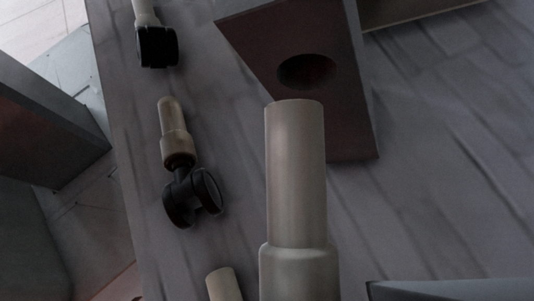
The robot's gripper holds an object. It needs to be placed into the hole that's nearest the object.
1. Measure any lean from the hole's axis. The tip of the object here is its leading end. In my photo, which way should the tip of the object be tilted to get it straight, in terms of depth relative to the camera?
Away from the camera
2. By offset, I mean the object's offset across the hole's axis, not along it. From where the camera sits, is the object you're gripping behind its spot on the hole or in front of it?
In front
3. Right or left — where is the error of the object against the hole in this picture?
Left
